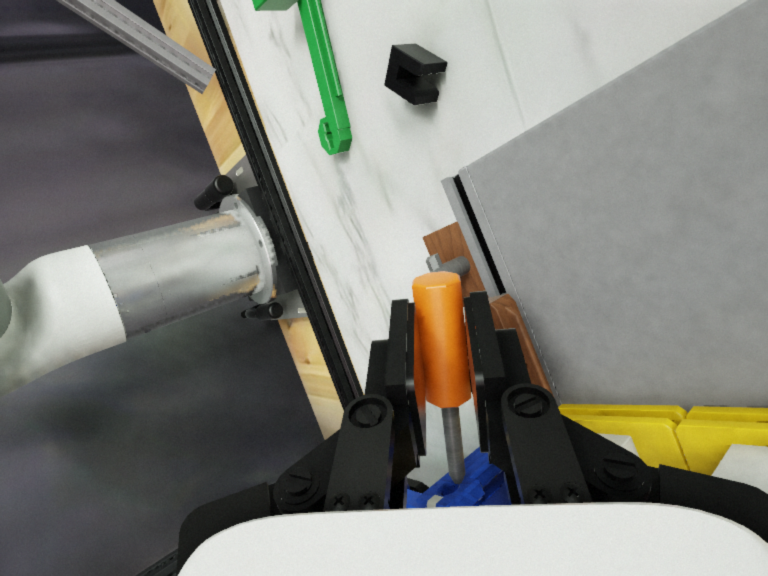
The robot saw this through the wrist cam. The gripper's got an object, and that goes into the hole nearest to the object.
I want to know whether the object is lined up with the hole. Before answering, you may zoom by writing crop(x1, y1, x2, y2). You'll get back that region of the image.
crop(390, 410, 520, 540)
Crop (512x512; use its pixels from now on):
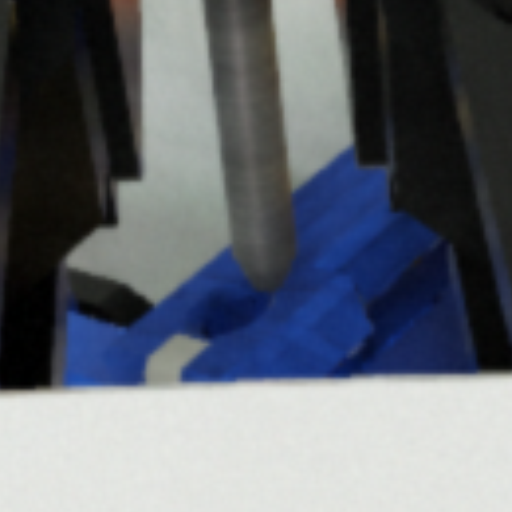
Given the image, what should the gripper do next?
Tilt the object's rear end 13 degrees left and 16 degrees away from the camera, pivoting on its leading end. Shift the object 4.2 mm left and 4.4 mm away from the camera. Then push it straight in.
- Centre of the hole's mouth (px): [229, 308]
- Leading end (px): [268, 283]
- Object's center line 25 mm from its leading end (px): [242, 51]
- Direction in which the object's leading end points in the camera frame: [0.14, 0.94, 0.30]
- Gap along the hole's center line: 2.9 mm
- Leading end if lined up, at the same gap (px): [218, 280]
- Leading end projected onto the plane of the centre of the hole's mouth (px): [279, 312]
